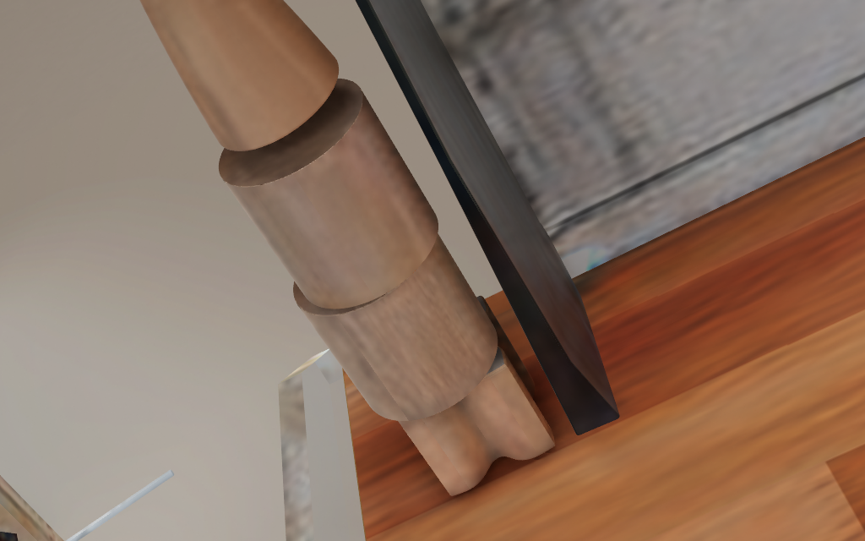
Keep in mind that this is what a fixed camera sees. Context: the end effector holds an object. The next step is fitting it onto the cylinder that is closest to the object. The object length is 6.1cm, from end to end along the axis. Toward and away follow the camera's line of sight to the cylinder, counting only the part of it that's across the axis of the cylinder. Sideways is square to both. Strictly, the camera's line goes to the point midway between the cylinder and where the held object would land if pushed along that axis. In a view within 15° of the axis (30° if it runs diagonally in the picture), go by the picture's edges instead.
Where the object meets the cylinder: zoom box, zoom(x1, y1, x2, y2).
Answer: zoom(150, 0, 480, 330)
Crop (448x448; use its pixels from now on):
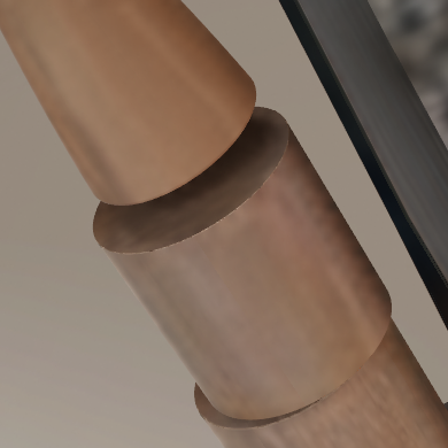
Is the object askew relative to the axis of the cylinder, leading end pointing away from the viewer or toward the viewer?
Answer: away
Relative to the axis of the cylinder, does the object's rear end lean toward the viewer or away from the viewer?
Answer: toward
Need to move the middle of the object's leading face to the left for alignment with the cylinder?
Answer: yes
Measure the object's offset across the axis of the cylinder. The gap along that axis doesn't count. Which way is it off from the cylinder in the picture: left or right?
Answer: Right
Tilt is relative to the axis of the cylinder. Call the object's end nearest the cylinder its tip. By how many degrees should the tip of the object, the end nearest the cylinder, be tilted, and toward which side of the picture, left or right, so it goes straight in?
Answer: 3° to the left
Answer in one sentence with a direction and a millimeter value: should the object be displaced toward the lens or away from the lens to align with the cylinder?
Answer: It should be displaced 2.3 mm away from the lens.
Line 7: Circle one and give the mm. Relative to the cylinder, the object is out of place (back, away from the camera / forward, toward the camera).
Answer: Forward, toward the camera, 2.3 mm
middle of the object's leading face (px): [173, 138]
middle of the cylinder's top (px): [189, 177]
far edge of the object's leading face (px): [150, 102]
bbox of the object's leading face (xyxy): [91, 71, 258, 207]
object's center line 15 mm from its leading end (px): [106, 46]
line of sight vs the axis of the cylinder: 64°
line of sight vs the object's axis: 63°
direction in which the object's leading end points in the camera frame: [0.47, 0.66, 0.59]
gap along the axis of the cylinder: 6.8 mm
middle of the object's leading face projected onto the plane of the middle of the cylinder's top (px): [200, 179]
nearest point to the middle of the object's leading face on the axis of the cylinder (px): [162, 136]
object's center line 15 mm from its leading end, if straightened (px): [111, 41]
